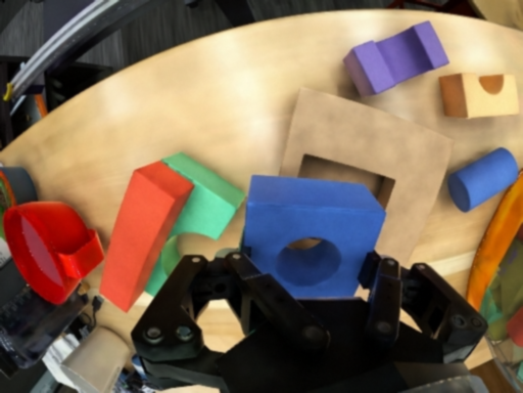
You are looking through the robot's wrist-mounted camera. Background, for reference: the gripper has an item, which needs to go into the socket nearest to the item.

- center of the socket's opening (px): (337, 213)
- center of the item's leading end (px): (301, 228)
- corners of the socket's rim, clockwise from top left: (303, 152), (396, 179), (363, 262), (278, 243)
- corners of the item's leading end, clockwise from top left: (250, 173), (365, 183), (339, 268), (246, 265)
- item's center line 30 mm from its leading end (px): (307, 256)
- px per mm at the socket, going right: 1.3
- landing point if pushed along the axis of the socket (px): (301, 215)
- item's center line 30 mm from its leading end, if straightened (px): (303, 250)
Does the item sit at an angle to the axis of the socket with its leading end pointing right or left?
left
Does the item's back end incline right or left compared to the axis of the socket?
right
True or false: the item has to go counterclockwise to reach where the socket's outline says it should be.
False.
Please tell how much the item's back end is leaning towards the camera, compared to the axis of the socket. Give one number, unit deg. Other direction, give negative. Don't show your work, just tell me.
-9.6
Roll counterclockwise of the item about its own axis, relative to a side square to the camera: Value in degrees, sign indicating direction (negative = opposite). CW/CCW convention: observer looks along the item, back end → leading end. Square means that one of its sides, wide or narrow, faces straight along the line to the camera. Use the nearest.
-18.5
